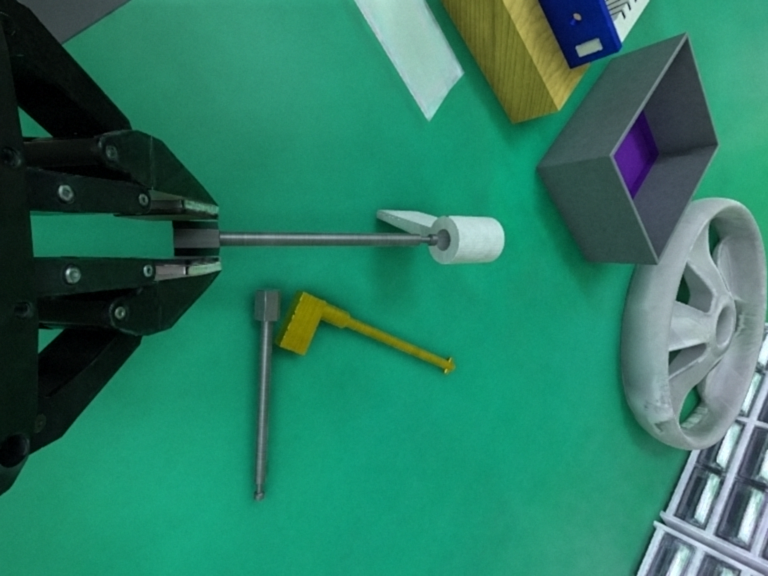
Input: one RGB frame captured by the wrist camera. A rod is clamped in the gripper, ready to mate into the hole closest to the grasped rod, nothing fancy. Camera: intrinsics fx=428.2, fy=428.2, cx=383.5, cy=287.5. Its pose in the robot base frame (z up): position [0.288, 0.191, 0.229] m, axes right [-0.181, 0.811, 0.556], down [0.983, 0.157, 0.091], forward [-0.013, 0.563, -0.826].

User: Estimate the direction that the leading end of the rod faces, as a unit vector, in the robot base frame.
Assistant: [-0.21, 0.97, 0.12]
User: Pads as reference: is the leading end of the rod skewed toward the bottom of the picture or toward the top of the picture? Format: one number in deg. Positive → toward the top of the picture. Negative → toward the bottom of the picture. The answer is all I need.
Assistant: 0
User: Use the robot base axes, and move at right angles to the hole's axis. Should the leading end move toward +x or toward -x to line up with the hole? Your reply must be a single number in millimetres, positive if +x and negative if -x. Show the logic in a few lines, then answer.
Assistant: Move toward the bottom of the picture ≈ 0.0 mm, along [0.98, 0.22, 0.00]
Move further from the camera ≈ 1.7 mm, along [0.00, 0.00, -1.00]
x: 0.0 × 0.98 + 1.7 × 0.0 = 0.0 mm
So: 0.0
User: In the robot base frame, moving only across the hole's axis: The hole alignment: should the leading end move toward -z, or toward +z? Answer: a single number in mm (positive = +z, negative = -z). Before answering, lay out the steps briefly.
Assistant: Move toward the bottom of the picture ≈ 0.0 mm, along [0.98, 0.22, 0.00]
Move further from the camera ≈ 1.7 mm, along [0.00, 0.00, -1.00]
z: 0.0 × 0.0 + 1.7 × -1.0 = -1.7 mm
So: -1.7
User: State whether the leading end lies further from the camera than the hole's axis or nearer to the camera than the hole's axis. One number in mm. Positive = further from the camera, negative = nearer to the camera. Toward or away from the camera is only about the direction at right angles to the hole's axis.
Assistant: -1.7
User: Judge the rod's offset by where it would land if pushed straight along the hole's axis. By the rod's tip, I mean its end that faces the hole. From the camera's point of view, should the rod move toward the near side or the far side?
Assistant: Toward the far side.
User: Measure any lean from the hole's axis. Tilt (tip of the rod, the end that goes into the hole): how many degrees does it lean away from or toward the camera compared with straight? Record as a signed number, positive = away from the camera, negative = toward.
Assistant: -7°
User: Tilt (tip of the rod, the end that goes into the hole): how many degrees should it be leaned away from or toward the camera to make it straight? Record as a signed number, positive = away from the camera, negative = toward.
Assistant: 7°
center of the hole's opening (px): (443, 240)
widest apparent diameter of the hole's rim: 22 px
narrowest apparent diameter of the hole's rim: 15 px
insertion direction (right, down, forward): [0.83, -0.06, 0.55]
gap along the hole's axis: 6.3 mm
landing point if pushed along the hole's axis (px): (445, 240)
